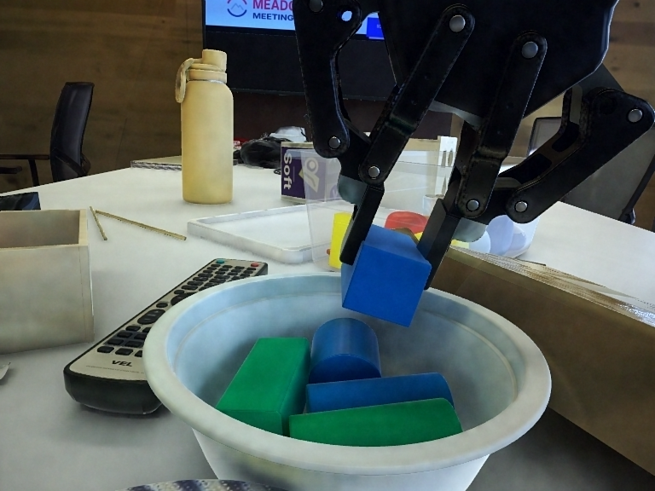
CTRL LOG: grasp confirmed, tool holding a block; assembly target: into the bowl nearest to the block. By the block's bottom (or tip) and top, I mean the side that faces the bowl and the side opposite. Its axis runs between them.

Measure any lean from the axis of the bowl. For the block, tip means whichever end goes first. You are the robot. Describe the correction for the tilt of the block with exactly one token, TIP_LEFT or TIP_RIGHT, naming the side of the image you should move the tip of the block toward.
TIP_RIGHT

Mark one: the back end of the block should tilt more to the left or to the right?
left

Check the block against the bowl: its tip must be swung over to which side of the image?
Right

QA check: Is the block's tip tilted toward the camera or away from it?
The tip is tilted 1.9° toward the camera.

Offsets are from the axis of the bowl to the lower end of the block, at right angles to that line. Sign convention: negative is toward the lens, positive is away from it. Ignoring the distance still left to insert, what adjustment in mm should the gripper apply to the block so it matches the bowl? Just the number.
-35.7

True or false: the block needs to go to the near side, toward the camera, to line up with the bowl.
True

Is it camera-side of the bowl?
No.

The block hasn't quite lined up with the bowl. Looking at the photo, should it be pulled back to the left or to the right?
It should be pulled back to the left.

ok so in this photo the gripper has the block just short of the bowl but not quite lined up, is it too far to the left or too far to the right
too far to the right
